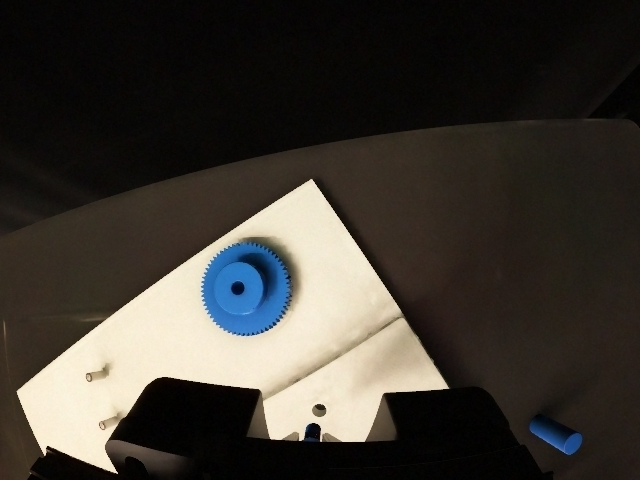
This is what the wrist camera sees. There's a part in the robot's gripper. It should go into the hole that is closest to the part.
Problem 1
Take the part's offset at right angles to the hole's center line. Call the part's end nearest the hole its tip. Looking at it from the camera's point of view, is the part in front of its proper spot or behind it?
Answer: behind
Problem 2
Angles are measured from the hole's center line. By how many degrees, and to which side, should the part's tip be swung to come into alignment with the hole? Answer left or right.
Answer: 4 degrees, right
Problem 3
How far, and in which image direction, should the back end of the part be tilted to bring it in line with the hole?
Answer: 4° to the left
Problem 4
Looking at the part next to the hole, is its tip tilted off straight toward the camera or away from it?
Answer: Its tip is tilted off toward the camera.
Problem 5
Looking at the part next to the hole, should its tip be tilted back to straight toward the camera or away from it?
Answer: Its tip should be tilted back away from the camera.
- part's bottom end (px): (313, 428)
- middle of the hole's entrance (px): (319, 410)
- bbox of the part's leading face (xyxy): [305, 422, 321, 435]
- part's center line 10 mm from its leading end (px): (312, 437)
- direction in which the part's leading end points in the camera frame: [0.04, 0.08, 1.00]
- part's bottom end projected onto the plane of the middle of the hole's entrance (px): (318, 412)
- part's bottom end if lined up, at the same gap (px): (314, 426)
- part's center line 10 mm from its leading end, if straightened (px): (311, 435)
